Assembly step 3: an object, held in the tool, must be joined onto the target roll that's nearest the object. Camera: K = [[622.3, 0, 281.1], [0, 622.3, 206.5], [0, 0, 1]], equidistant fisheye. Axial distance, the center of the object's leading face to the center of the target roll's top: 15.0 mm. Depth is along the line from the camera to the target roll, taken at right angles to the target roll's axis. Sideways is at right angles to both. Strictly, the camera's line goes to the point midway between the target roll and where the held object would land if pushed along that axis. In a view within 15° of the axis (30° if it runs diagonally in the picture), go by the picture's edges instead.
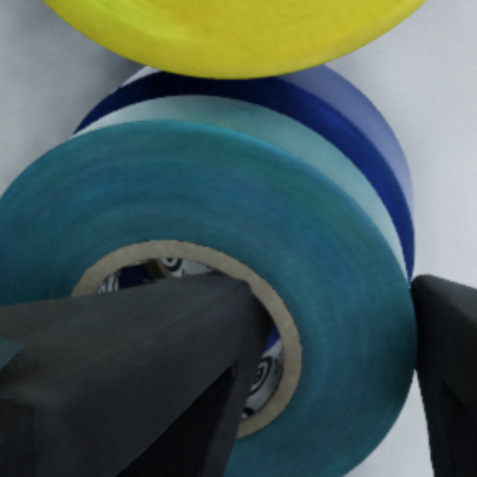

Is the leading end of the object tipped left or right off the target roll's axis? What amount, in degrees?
left, 1°

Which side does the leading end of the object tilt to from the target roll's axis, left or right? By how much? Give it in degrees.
left, 1°

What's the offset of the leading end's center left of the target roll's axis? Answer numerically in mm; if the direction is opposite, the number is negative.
-0.3

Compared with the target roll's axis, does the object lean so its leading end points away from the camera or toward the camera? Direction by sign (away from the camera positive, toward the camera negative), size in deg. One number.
+10

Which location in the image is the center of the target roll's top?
(222, 250)

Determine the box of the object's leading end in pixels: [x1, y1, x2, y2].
[22, 94, 406, 445]

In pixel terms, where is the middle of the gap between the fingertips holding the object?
(342, 308)

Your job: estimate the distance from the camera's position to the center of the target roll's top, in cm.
12.5 cm

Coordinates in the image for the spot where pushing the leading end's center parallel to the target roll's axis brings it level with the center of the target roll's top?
(224, 251)

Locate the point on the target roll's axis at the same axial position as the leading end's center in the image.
(201, 294)
